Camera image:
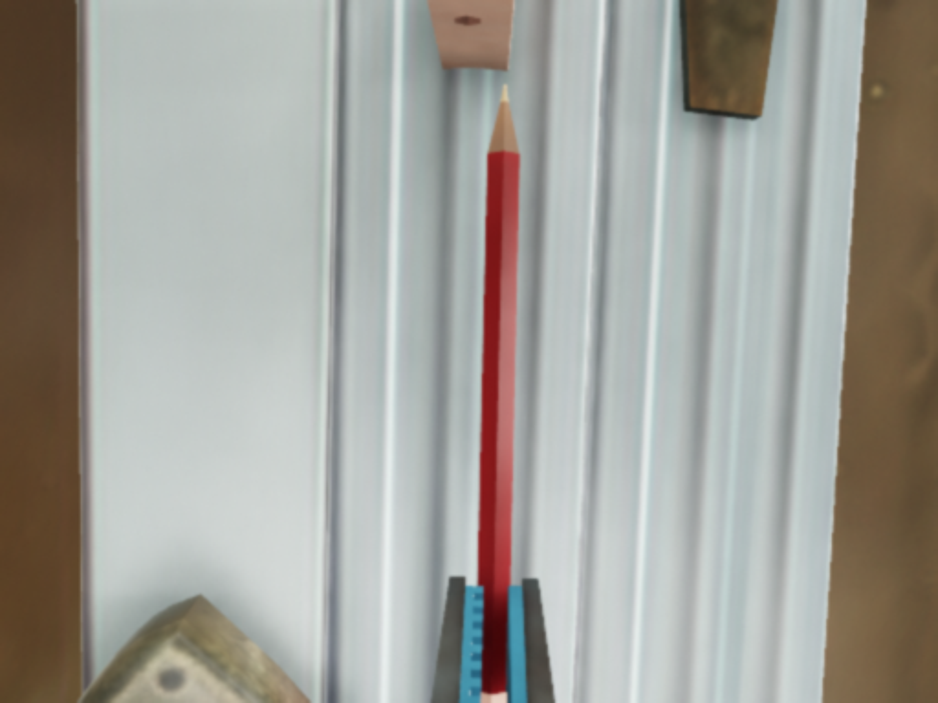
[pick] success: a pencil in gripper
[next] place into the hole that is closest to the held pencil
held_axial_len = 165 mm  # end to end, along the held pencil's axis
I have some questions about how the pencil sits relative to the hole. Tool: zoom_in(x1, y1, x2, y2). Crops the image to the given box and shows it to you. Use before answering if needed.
zoom_in(380, 0, 640, 260)
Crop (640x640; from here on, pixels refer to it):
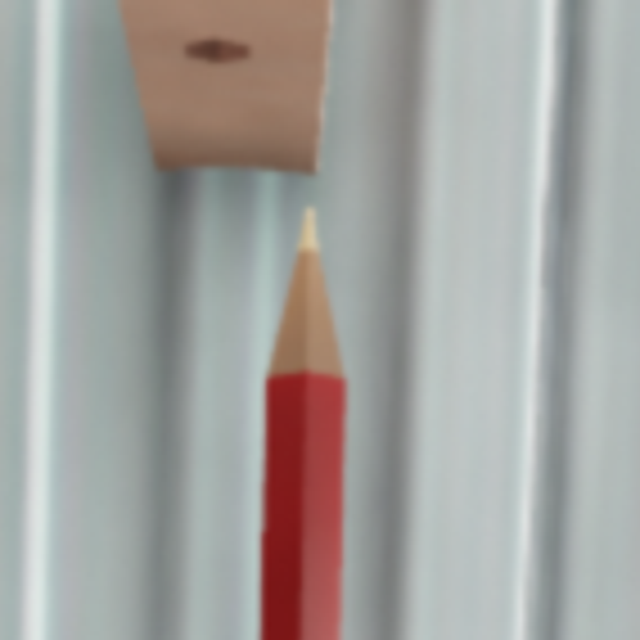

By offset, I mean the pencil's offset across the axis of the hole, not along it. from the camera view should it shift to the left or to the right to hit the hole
to the left

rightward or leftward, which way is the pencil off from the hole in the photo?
rightward

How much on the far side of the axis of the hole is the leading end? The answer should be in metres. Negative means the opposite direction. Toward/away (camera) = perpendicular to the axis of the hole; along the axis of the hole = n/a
-0.0005

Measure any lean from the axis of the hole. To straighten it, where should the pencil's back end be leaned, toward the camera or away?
It should be leaned away from the camera.

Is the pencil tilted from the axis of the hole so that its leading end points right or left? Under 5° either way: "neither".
neither

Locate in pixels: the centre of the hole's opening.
x=217, y=51

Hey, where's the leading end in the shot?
x=309, y=208

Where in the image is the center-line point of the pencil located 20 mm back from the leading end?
x=304, y=428

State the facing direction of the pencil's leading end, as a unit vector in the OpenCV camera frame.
[0.02, -1.00, 0.03]

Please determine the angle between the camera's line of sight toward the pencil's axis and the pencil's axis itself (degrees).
69

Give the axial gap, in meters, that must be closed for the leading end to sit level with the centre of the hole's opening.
0.0136 m

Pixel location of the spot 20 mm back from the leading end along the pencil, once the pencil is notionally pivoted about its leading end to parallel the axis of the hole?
x=300, y=434

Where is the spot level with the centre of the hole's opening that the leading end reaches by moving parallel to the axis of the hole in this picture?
x=315, y=52

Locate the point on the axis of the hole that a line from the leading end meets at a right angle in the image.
x=212, y=206
